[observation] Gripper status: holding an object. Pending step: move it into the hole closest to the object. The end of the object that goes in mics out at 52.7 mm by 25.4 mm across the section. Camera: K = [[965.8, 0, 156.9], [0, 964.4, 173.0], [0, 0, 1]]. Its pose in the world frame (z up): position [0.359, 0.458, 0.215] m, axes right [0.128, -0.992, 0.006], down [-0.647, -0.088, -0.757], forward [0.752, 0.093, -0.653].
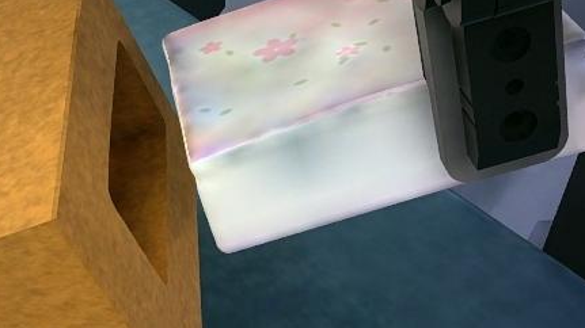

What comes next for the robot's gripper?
Swing the object's tail end 9° nearer to the camera, pivoting on its leading end. Twist it 4° anticlockwise, as seen from its tail end. Then push it straight in.

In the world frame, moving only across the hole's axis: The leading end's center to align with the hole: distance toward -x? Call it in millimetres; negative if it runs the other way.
-0.2

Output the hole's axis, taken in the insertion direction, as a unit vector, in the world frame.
[-0.12, 0.90, -0.42]

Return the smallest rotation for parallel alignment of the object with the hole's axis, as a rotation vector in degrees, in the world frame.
[-6, -3, -5]

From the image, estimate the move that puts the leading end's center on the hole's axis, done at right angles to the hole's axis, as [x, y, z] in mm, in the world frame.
[0.2, -0.1, -0.2]

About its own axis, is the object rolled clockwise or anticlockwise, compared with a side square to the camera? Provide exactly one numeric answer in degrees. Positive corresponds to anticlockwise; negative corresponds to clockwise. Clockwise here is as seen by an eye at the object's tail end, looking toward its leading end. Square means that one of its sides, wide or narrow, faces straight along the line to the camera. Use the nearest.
33
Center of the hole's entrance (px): (140, 153)
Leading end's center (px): (185, 137)
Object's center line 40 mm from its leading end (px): (373, 77)
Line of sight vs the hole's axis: 74°
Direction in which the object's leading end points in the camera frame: [-0.95, 0.30, 0.12]
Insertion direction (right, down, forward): [-0.91, 0.31, 0.27]
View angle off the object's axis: 85°
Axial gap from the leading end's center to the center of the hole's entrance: 10.4 mm
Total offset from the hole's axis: 0.3 mm
